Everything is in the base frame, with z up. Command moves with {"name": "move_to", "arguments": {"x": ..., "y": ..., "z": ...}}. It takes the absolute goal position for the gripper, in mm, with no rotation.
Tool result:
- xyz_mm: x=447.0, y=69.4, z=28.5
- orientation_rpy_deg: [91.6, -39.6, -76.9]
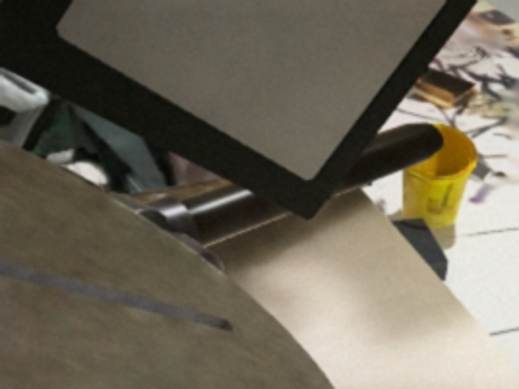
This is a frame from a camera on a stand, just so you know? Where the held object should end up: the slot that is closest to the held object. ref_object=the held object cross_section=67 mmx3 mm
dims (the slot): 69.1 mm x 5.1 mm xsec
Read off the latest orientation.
[91.6, -39.6, -76.9]
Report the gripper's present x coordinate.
447.0 mm
